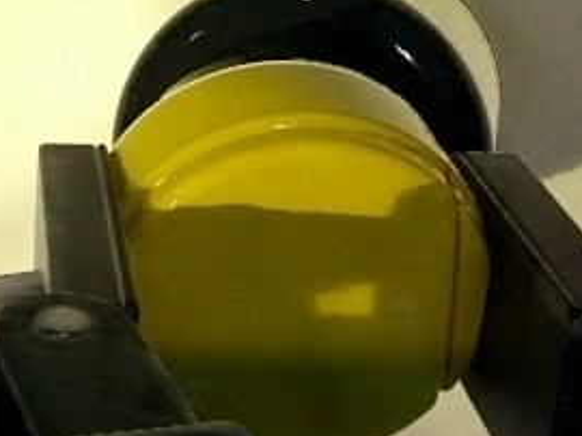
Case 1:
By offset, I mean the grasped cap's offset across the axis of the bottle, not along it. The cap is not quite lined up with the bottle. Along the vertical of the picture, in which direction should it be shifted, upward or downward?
Upward

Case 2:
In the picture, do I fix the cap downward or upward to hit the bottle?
Fix it upward in the picture.

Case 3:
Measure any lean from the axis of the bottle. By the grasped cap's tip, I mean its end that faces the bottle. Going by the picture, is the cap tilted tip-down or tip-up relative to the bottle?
tip-up

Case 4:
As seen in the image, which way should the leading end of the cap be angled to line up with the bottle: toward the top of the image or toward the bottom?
bottom

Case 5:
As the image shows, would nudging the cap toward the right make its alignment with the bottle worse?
Yes

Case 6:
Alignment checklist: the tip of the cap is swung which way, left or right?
left

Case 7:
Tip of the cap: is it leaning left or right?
Left.
